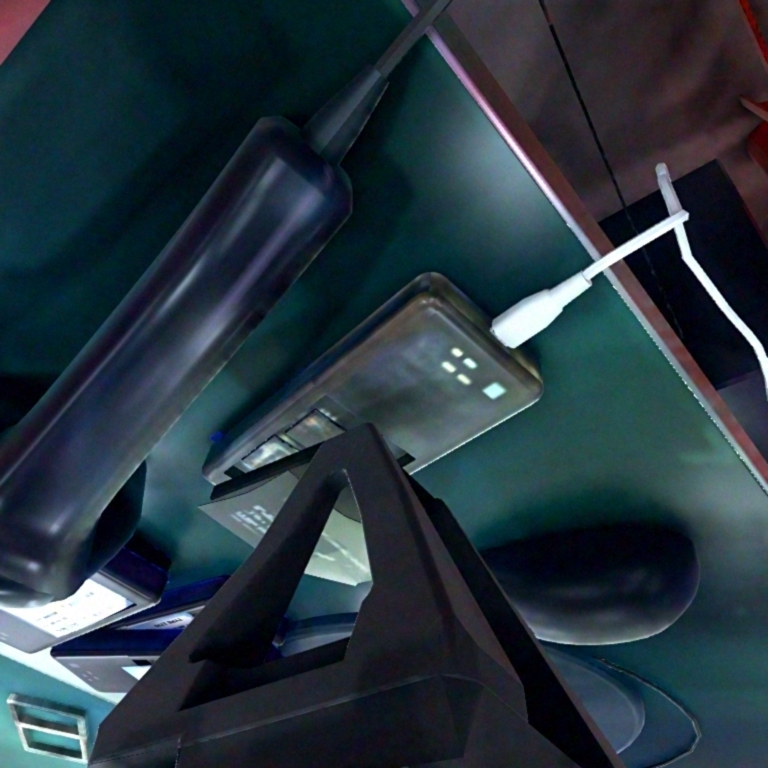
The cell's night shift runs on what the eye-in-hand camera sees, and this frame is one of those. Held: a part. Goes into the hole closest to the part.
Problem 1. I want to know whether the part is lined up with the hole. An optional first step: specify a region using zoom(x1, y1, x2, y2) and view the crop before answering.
zoom(50, 200, 480, 630)
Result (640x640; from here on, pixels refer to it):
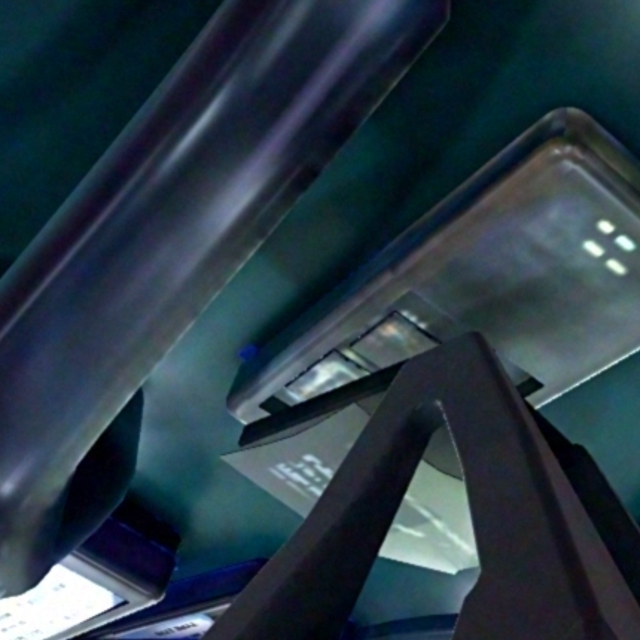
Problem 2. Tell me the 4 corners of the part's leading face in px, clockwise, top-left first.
(243, 423), (460, 333), (577, 445), (363, 511)
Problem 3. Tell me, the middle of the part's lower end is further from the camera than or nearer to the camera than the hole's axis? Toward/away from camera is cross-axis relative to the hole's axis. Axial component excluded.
Nearer
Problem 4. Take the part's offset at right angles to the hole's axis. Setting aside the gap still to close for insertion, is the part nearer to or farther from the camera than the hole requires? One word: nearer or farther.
nearer
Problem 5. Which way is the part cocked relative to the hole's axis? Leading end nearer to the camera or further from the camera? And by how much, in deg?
Nearer, 2°
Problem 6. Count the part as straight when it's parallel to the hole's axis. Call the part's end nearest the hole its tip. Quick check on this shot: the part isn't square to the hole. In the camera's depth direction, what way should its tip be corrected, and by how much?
Away from the camera, 2°
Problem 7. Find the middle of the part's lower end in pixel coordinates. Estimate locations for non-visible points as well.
(406, 433)
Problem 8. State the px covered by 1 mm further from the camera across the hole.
2.9
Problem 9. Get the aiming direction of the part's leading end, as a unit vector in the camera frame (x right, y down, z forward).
[0.13, -0.70, 0.70]
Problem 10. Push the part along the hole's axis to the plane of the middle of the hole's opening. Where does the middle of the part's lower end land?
(428, 341)
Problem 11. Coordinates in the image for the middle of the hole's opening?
(395, 396)
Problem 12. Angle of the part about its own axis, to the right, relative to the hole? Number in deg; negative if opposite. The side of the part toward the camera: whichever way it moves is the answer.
11
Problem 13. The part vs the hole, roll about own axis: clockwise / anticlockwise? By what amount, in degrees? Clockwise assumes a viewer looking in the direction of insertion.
Clockwise, 11°
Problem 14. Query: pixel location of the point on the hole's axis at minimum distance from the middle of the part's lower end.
(372, 486)
